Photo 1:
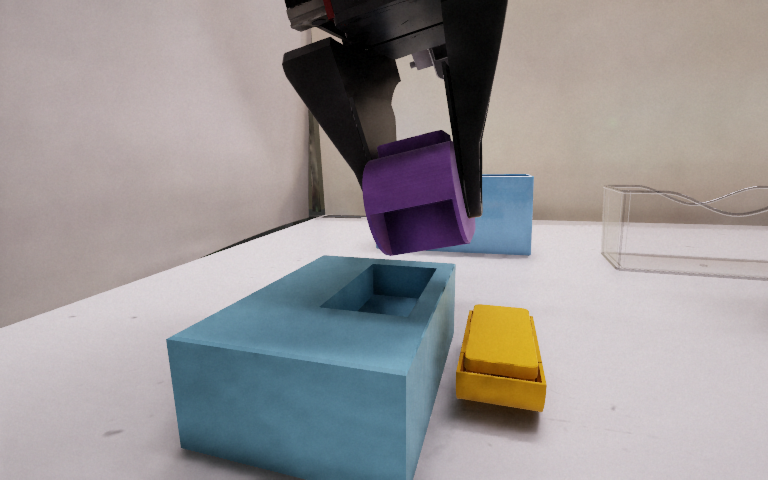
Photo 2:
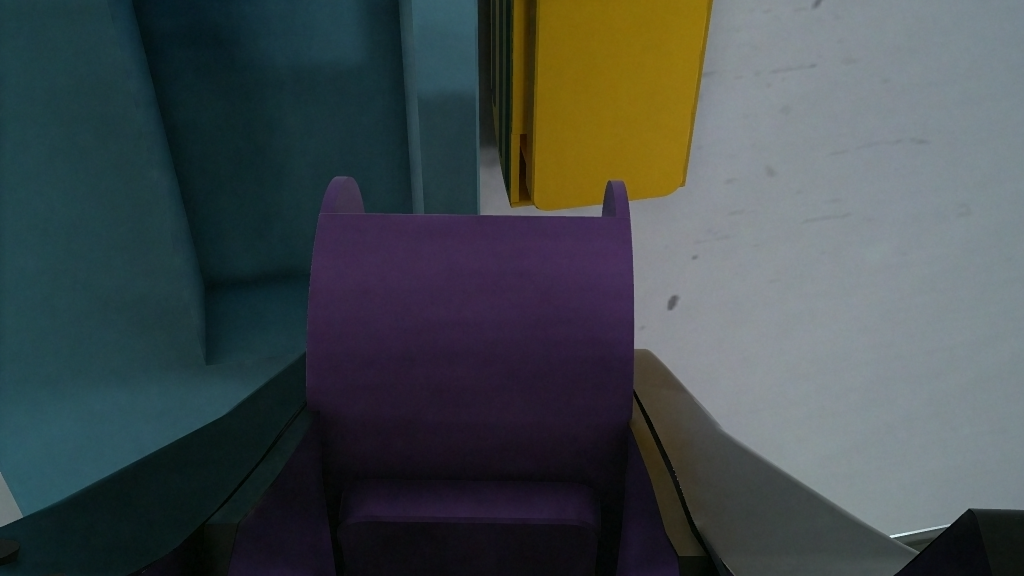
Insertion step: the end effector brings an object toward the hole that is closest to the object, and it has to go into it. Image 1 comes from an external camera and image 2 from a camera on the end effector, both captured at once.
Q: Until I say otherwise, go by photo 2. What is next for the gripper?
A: Swing the object's back end 12.1 deg right, pivoting on its leading end. Move the object 22.7 mm left and 6.6 mm to the near side. Then slide it straight in.
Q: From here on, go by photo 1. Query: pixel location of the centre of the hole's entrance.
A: (386, 284)
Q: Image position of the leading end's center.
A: (434, 242)
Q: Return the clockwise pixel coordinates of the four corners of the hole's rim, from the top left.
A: (318, 307), (372, 263), (437, 268), (407, 316)
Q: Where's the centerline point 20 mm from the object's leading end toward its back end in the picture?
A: (425, 195)
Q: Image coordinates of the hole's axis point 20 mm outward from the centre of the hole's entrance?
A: (386, 242)
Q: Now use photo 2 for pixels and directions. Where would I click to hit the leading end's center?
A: (484, 306)
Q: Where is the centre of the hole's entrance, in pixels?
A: (294, 189)
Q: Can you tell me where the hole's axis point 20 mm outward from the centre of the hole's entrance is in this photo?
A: (304, 289)
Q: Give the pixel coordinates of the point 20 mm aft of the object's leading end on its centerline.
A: (479, 423)
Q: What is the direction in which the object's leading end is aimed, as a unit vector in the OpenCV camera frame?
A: [0.02, -0.70, 0.72]
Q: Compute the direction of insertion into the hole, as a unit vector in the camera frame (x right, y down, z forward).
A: [-0.19, -0.70, 0.69]
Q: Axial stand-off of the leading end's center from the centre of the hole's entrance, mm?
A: 22.2 mm
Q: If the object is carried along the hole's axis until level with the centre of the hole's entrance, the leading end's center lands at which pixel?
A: (457, 198)
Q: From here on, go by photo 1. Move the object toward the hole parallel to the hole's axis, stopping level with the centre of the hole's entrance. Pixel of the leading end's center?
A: (434, 292)
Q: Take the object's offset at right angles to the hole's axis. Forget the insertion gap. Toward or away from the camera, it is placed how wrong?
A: Too much toward the camera
